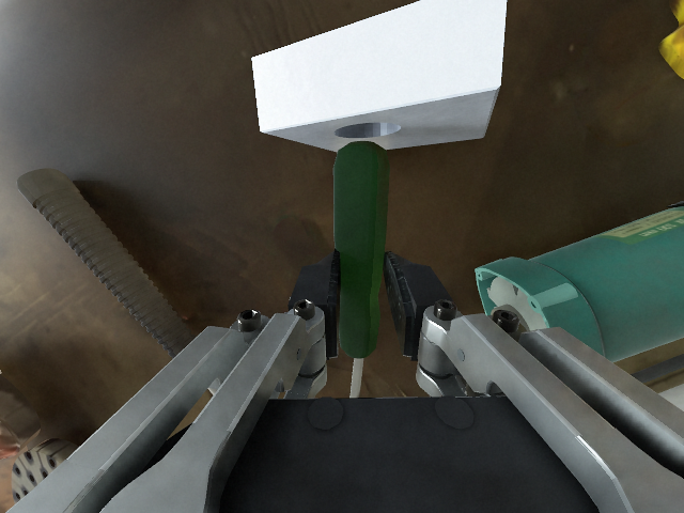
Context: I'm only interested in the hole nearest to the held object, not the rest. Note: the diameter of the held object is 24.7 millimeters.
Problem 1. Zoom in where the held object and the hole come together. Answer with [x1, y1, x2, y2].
[210, 80, 460, 330]
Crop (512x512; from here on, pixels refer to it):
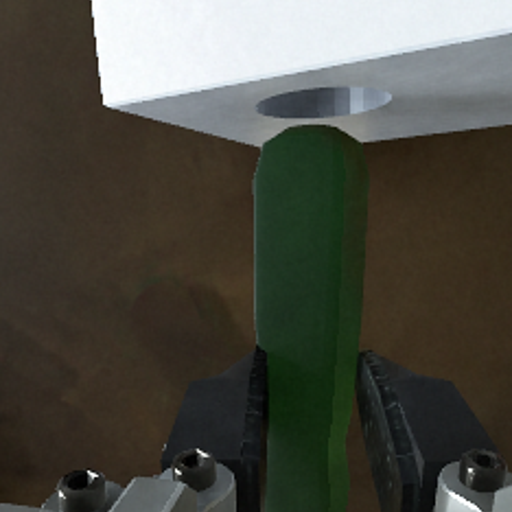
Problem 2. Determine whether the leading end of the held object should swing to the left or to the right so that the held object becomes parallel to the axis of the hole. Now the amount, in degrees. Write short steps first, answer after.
Leading end at (313, 130)
50 mm back along its center line: (304, 363)
If it were straight, that would be at (321, 361)
The difference has a component of 17.1 px to the left
At about 4.37 px/mm, that's 17.1 / 4.37 = 3.9 mm
Its tail end leans asin(3.9 / 50) = 4° that way, so its leading end points to the right
=> left, 4°
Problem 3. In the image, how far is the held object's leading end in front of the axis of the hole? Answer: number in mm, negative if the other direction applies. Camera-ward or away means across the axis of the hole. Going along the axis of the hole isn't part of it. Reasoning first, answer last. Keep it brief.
Leading end at (313, 130), hole at (322, 104)
Gap along the axis ≈ 4.8 mm
Pushed straight in, it lands at (312, 105)
Its miss has a component of 0.5 px away from the viewer
Scale that way ≈ 1.06 px/mm
Offset = 0.5 / 1.06 = 0.5 mm
=> -0.5
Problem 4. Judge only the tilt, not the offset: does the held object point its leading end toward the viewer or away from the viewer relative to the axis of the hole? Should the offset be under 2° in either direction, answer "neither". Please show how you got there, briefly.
If it were straight, the held object would be seen about 81° from end-on
It's seen about 78° from end-on
Its tail end leans 81 - 78 = 3° toward the viewer, so its leading end points away from the viewer
=> away
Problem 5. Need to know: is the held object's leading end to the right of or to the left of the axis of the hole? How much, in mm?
left, 1.9 mm
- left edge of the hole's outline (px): (254, 109)
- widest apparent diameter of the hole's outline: 139 px
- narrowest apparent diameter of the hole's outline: 30 px
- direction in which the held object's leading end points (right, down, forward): [0.03, -0.98, -0.18]
